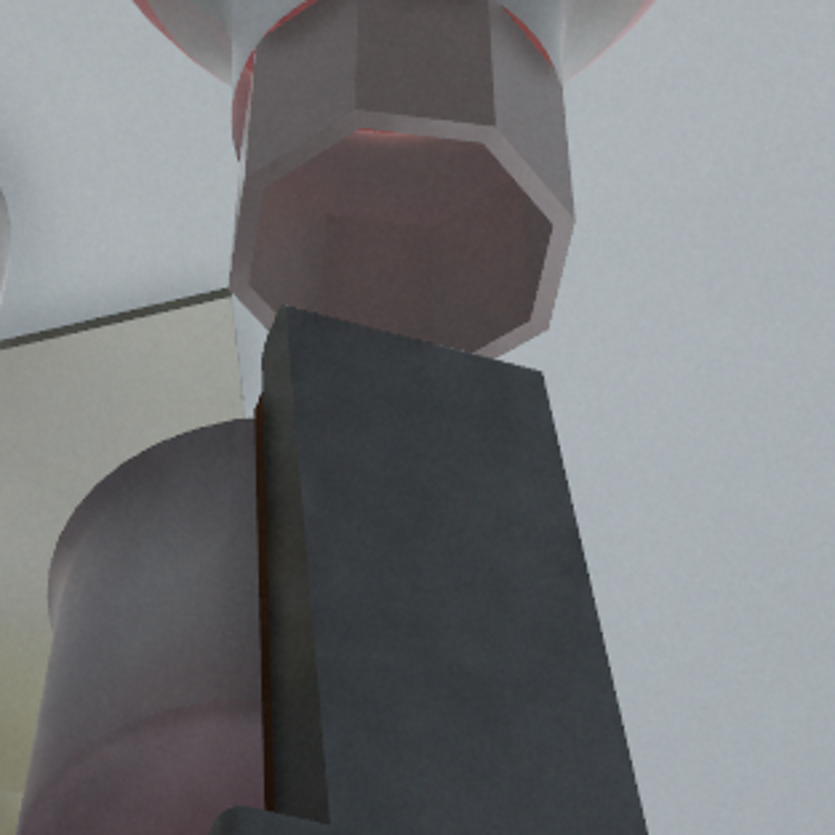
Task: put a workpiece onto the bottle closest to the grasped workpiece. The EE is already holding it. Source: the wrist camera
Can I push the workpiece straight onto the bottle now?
Not yet. Move the workpiece 5.3 mm right and 4.2 mm towards the camera. Then slide it straight on.
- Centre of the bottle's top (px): [397, 255]
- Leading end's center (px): [305, 617]
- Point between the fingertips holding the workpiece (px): [285, 603]
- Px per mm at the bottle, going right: 14.5
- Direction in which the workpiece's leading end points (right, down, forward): [0.14, -0.59, 0.79]
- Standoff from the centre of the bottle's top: 32.4 mm
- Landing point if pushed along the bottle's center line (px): [319, 302]
